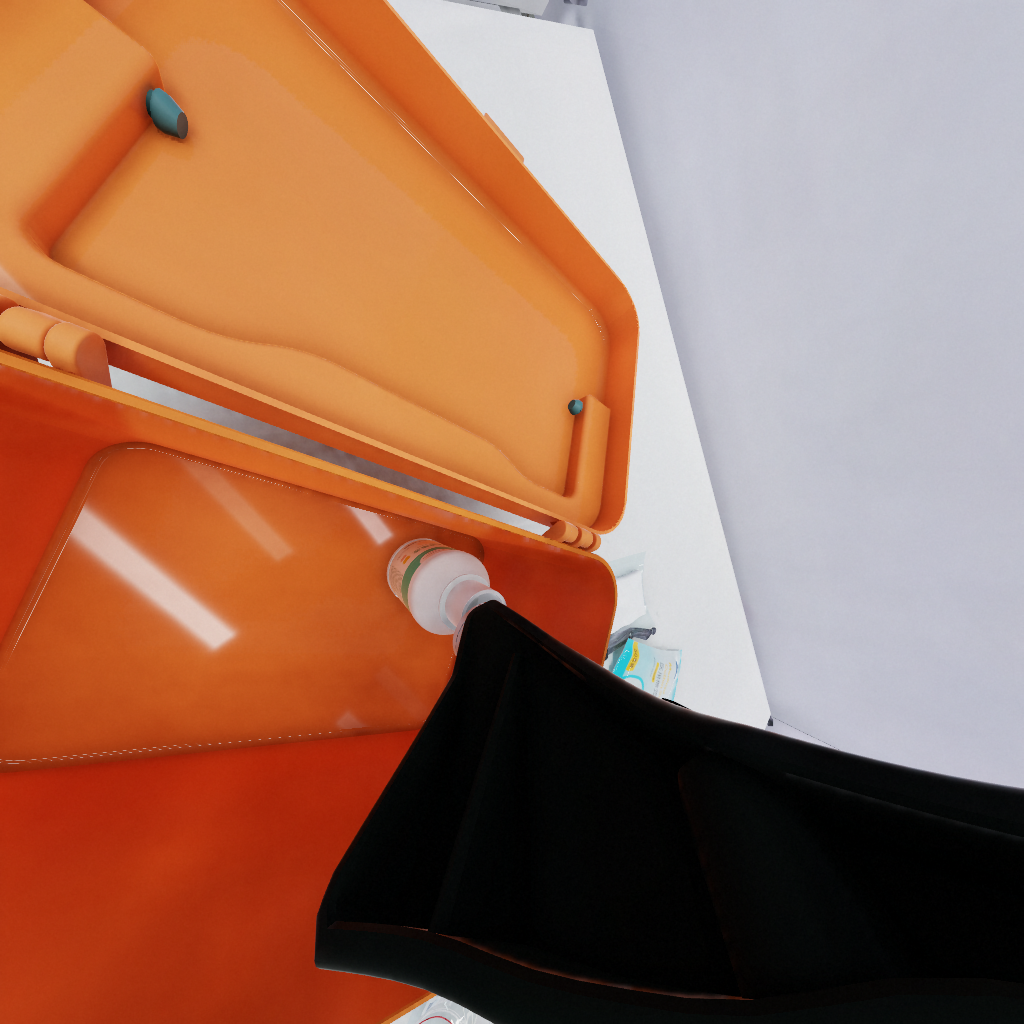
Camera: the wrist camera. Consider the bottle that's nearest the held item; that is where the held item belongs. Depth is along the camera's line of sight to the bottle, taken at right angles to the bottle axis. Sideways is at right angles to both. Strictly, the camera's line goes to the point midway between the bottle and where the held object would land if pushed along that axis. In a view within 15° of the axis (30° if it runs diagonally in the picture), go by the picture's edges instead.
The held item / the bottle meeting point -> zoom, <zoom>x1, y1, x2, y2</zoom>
<zoom>410, 550, 560, 700</zoom>
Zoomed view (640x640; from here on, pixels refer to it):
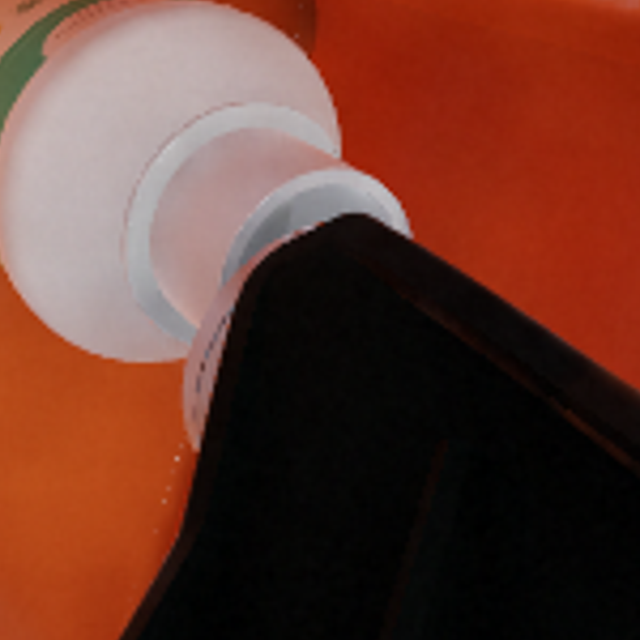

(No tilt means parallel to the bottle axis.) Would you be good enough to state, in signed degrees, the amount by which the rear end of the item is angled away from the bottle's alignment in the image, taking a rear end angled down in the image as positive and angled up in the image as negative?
+5°

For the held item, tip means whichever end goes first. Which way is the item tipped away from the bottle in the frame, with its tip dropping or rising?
rising
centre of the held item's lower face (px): [317, 357]
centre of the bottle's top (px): [320, 279]
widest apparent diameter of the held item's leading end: 303 px
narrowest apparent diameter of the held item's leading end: 226 px
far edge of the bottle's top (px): [390, 333]
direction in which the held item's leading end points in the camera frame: [-0.51, -0.12, 0.85]
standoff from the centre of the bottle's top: 5 mm
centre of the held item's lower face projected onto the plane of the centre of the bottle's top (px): [293, 337]
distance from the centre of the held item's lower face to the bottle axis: 6 mm
